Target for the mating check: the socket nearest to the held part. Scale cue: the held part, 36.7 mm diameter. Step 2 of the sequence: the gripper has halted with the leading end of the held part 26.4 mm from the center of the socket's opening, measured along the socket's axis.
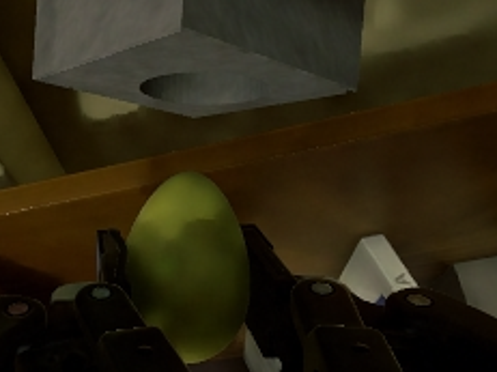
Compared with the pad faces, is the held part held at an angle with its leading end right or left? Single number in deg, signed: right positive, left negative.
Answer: 4
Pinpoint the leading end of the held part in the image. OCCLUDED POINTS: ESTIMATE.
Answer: [190, 171]
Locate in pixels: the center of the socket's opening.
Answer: [203, 90]
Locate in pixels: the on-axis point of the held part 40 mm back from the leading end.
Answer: [181, 313]
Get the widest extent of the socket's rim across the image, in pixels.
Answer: 132 px
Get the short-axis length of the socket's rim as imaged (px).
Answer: 33 px
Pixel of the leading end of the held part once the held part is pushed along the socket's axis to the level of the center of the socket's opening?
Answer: [197, 76]
